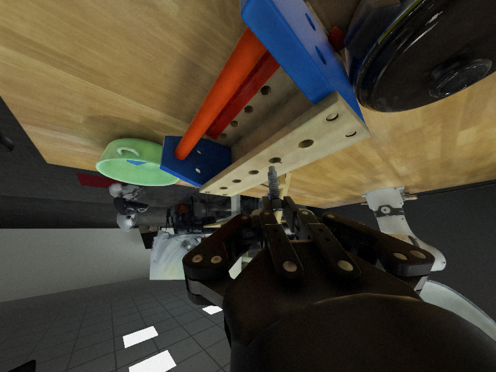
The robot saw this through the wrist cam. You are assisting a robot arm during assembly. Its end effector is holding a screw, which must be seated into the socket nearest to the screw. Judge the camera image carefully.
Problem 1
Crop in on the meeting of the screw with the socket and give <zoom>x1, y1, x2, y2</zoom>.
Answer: <zoom>220, 110, 320, 210</zoom>
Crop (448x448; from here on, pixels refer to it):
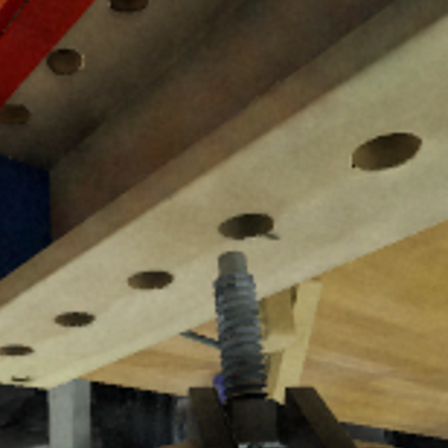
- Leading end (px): (231, 256)
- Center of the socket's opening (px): (246, 227)
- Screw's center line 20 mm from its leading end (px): (238, 327)
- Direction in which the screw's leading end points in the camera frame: [-0.04, -0.94, 0.33]
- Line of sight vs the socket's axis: 63°
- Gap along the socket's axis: 0.66 cm
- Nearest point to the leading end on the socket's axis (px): (249, 250)
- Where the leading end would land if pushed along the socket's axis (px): (228, 233)
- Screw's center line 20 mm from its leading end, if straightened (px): (239, 327)
